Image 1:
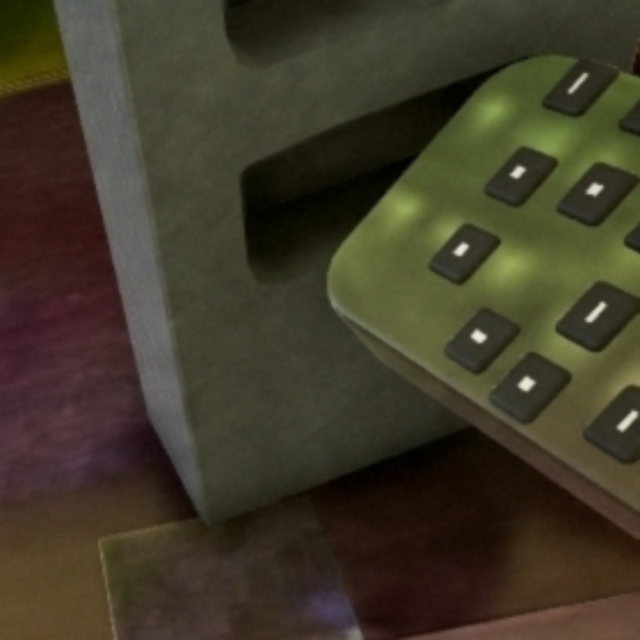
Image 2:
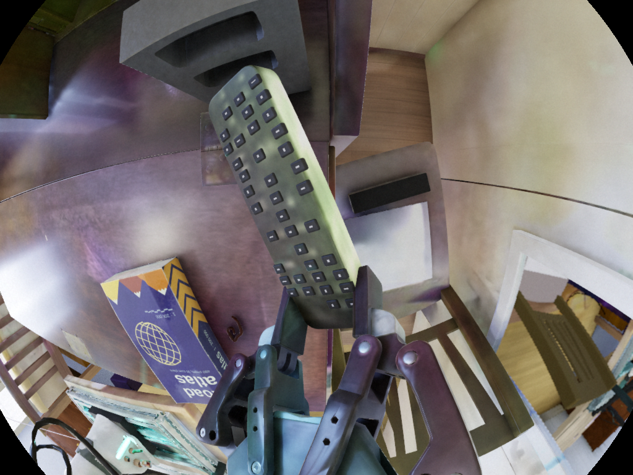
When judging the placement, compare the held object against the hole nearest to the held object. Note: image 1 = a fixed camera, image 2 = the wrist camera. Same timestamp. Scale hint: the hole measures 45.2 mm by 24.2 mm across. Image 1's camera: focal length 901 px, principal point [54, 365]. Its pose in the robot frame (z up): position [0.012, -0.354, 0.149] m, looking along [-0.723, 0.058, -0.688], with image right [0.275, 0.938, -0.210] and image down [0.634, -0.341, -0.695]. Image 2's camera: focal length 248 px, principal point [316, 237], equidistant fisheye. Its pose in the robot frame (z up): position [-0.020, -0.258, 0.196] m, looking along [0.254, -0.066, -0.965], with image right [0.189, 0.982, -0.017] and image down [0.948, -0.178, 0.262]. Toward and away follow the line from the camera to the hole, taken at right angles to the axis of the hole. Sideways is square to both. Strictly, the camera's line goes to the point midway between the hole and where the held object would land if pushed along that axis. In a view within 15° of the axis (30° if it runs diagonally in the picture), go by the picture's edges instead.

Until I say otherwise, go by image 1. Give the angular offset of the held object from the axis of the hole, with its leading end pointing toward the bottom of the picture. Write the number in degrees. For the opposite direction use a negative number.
12

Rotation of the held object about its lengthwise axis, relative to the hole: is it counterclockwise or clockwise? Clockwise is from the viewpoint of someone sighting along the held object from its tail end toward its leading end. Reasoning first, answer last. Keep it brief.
Across its leading end, its midline runs from [342, 298] to [517, 100]
Matched to the hole, that would run from [328, 258] to [522, 147]
So it's rolled about 28° counterclockwise
Answer: counterclockwise

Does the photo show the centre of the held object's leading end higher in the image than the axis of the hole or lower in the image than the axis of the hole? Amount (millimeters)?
higher, 1.3 mm

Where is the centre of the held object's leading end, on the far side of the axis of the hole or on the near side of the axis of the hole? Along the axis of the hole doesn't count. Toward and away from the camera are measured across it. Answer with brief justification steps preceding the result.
Image 1: leading end at [428, 201], hole at [388, 179]
Image 2: leading end at [237, 84], hole at [236, 70]
Let g be the gap along the axis, d the offset away from image 1's camera, and s the offset downward in image 1
s ≈ -1.3 mm
In image 1 it looks 5.9 mm out along the axis: 0.72 g + 0.69 d = 5.9
In image 2 it looks -0.7 mm across the axis (right is positive): 0.79 d - 0.61 s = -0.7
Solving: g = 10.0 mm, d = -1.9 mm
Answer: near side

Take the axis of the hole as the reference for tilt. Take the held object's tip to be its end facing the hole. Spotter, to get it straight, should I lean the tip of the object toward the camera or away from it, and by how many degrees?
Away from the camera, 5°

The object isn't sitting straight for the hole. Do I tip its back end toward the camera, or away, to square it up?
Toward
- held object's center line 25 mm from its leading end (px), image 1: [594, 282]
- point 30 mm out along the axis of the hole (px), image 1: [523, 299]
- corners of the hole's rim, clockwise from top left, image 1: [237, 161], [542, 50], [519, 194], [250, 295]
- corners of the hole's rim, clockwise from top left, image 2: [190, 77], [272, 49], [280, 67], [209, 88]
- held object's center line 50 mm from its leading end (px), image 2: [272, 164]
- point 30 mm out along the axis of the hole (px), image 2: [244, 118]
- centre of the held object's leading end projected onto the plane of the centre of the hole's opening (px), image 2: [235, 68]
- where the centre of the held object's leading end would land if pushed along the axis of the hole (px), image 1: [388, 166]
